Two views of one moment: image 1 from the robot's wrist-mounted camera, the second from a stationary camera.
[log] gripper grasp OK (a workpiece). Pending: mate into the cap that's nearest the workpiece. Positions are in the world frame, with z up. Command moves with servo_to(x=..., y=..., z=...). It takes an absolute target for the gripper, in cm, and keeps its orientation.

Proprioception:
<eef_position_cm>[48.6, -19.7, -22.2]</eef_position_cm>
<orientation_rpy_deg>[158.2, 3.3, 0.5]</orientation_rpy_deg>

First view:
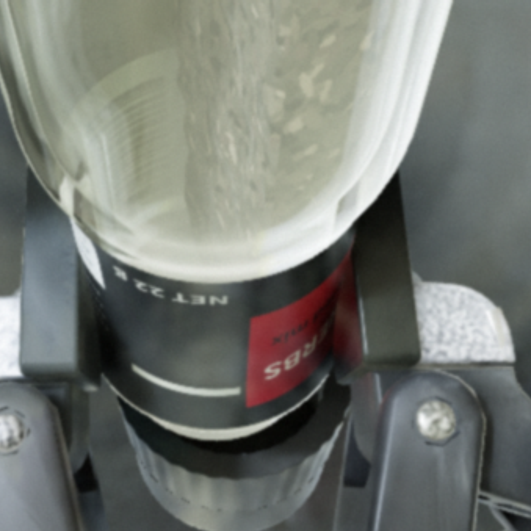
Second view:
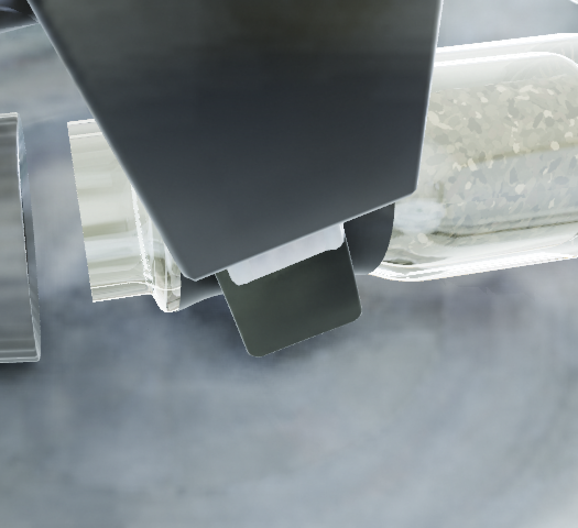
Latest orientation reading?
[158.2, 3.3, 0.5]

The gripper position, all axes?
[48.6, -19.7, -22.2]
